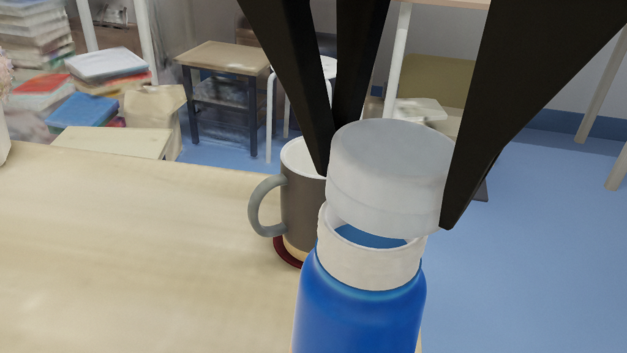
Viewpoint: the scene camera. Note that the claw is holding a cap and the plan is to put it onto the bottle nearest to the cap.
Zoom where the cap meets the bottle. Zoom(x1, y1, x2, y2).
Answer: zoom(260, 80, 520, 340)
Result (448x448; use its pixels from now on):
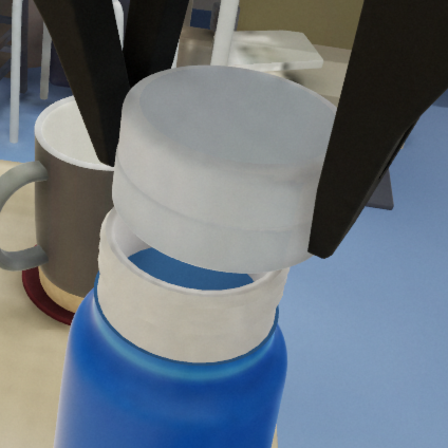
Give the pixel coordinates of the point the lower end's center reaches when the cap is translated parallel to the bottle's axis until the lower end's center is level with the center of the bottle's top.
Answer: [217, 215]
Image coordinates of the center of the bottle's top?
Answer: [195, 233]
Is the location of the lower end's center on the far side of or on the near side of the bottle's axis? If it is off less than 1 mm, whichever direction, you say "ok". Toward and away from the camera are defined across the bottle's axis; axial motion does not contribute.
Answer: far side
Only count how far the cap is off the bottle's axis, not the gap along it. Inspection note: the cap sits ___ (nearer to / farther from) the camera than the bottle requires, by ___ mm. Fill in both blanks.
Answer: Farther from, 7.1 mm
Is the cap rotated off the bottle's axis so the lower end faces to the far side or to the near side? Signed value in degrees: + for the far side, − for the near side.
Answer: -1
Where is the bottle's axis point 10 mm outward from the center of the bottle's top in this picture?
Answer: [203, 189]
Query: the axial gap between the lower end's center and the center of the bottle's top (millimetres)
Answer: 2.7
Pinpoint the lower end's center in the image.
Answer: [219, 203]
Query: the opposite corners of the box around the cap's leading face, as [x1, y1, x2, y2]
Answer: [111, 147, 329, 275]
